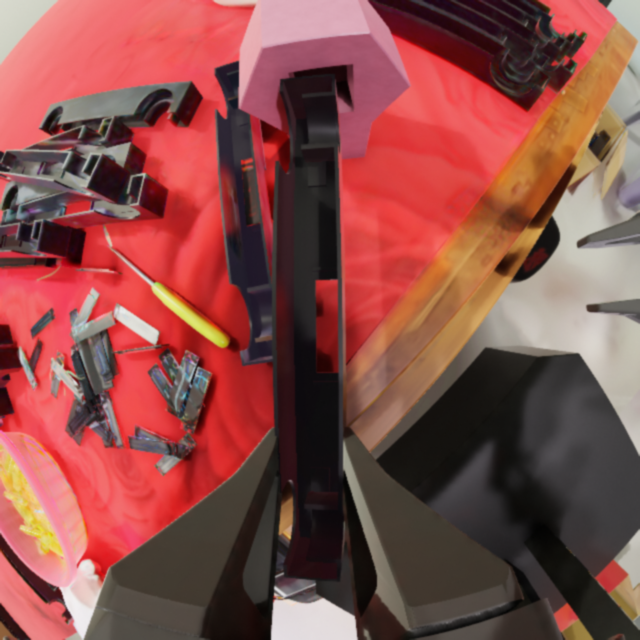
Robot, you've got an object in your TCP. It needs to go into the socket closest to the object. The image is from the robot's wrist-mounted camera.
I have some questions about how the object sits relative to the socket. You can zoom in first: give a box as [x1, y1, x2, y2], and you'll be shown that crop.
[140, 0, 500, 360]
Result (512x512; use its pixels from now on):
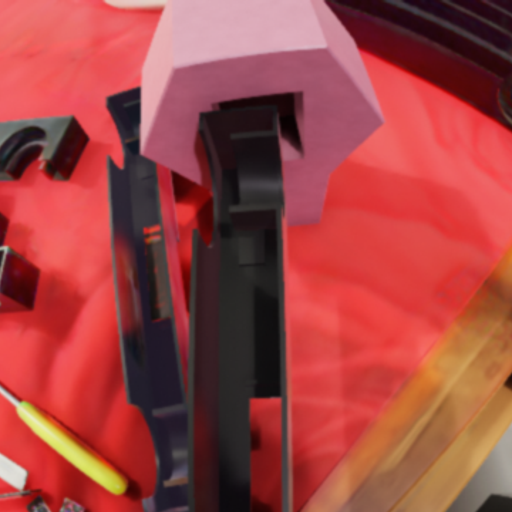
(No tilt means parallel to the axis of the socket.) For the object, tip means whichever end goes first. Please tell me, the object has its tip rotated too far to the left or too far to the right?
Too far to the right.
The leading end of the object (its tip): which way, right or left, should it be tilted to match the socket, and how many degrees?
Left, 5.6°
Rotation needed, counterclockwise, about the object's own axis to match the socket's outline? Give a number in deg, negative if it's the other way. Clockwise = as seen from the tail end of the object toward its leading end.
-0.9
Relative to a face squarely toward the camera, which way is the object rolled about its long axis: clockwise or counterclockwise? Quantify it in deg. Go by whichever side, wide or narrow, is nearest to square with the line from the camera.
counterclockwise, 7.9°
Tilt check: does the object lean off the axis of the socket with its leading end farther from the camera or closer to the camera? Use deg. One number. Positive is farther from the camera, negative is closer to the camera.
1.2
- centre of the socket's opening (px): (262, 132)
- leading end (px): (245, 139)
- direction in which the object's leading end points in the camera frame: [-0.01, -1.00, 0.03]
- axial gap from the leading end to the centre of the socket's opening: 2.7 mm
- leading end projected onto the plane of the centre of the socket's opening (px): (244, 133)
